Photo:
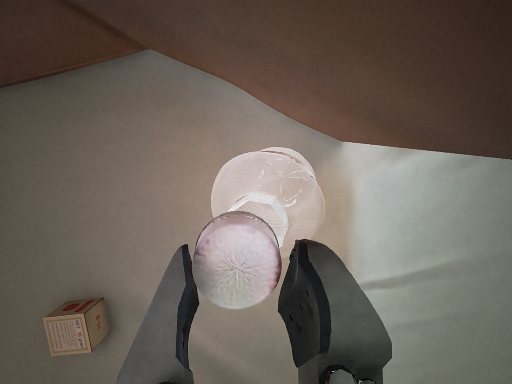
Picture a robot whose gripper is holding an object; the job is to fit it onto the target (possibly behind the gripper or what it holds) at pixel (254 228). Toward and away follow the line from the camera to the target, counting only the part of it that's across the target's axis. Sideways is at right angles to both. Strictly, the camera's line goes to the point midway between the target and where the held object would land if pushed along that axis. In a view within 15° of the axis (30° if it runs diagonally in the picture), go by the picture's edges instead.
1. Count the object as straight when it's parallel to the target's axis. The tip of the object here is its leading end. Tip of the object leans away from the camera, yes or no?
Yes

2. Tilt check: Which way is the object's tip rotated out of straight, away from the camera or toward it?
The tip is rotated 5° away from the camera.

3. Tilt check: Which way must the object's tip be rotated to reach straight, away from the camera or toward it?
The tip must be rotated 5° toward the camera.

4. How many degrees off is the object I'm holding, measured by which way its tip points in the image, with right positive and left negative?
-8°

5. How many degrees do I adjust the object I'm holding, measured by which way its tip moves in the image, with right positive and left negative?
8°

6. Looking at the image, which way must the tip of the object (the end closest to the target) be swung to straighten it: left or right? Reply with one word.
right

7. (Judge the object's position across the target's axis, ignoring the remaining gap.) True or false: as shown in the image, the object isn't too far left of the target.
False

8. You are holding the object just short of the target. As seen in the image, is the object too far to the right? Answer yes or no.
No

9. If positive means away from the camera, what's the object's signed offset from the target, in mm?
+9.1 mm

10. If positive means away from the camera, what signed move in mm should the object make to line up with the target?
-9.1 mm
